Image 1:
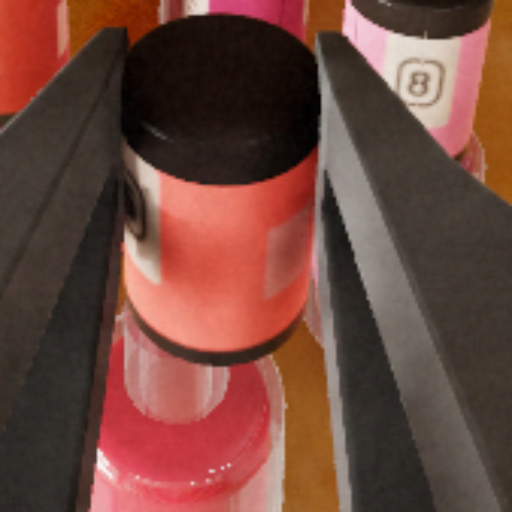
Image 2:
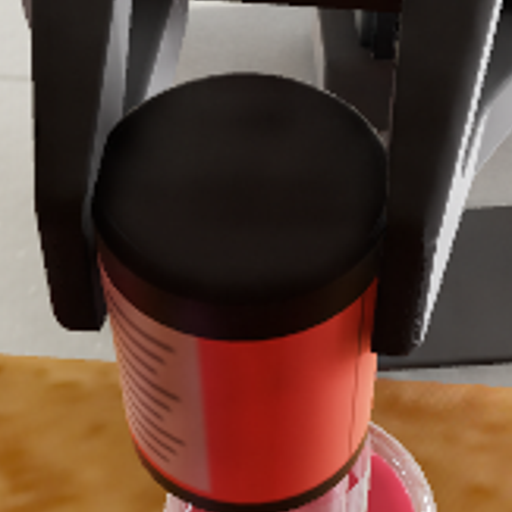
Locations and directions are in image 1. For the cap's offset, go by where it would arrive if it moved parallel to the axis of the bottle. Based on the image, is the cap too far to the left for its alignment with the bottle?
No
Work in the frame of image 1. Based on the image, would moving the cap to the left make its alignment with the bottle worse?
No
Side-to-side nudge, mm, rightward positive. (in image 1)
-4.7 mm
